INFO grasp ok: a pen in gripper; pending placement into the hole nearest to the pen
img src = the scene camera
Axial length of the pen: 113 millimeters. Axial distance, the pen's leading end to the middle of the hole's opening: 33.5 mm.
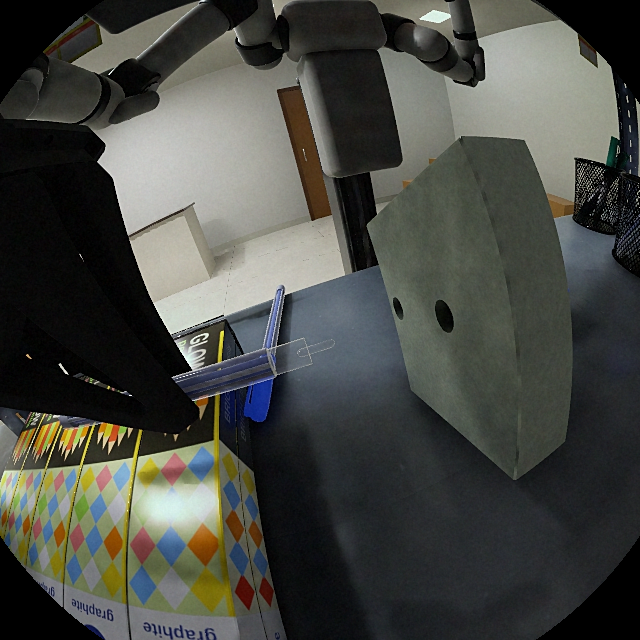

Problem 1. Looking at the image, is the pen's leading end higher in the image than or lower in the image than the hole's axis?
Higher
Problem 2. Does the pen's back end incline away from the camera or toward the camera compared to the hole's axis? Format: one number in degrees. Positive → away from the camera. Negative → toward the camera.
-1
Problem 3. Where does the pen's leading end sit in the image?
(334, 342)
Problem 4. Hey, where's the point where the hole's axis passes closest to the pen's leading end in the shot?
(338, 353)
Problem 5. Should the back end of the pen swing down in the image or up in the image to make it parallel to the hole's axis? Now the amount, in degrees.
0°
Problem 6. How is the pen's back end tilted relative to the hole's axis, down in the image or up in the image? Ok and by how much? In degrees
0°
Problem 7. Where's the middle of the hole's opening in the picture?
(444, 316)
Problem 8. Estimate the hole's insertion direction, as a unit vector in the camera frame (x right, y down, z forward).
[0.95, -0.30, 0.05]
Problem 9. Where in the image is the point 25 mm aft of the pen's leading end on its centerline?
(249, 369)
